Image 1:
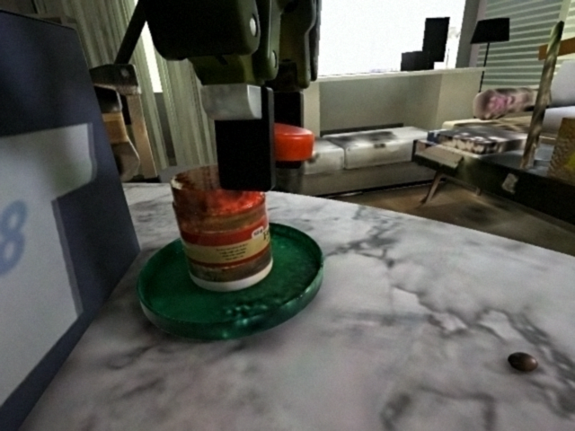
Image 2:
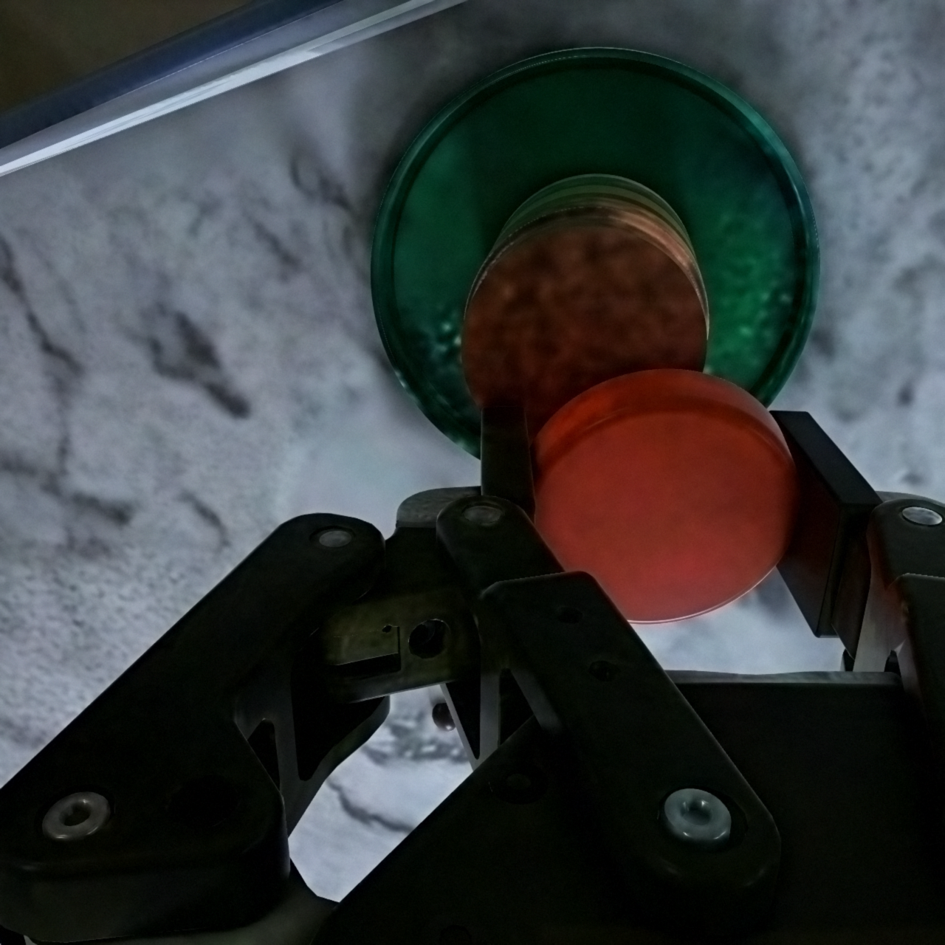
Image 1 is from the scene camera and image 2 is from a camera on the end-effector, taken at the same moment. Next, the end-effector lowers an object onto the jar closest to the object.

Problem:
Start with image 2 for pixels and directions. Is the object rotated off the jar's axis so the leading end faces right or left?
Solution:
left
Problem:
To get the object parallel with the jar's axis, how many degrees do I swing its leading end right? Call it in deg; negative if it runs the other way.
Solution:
4
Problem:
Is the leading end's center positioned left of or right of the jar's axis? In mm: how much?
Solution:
9.4 mm right
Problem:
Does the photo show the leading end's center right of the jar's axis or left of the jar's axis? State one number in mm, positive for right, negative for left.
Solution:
9.4
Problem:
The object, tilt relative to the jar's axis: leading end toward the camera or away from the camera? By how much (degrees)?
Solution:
9 degrees toward
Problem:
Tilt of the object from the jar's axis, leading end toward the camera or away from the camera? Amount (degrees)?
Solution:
9 degrees toward
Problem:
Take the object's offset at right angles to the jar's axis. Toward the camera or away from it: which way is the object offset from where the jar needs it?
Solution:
Away
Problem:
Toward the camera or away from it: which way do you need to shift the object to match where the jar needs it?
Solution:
Toward
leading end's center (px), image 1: (264, 149)
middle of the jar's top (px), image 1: (215, 175)
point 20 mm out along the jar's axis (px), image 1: (208, 129)
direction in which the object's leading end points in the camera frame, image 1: [-0.12, 0.92, 0.37]
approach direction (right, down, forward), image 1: [0.05, 0.91, 0.41]
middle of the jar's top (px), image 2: (581, 350)
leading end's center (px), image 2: (651, 486)
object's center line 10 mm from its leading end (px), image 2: (660, 524)
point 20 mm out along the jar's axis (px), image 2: (581, 394)
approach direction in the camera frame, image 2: [0.10, -0.43, 0.90]
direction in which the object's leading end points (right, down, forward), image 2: [0.01, -0.56, 0.83]
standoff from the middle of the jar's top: 8.8 mm
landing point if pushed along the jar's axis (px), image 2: (648, 463)
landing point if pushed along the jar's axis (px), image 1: (265, 168)
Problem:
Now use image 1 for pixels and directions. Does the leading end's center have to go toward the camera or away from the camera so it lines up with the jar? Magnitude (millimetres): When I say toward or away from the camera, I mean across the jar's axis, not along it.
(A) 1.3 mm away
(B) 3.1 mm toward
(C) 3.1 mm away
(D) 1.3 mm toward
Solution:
B
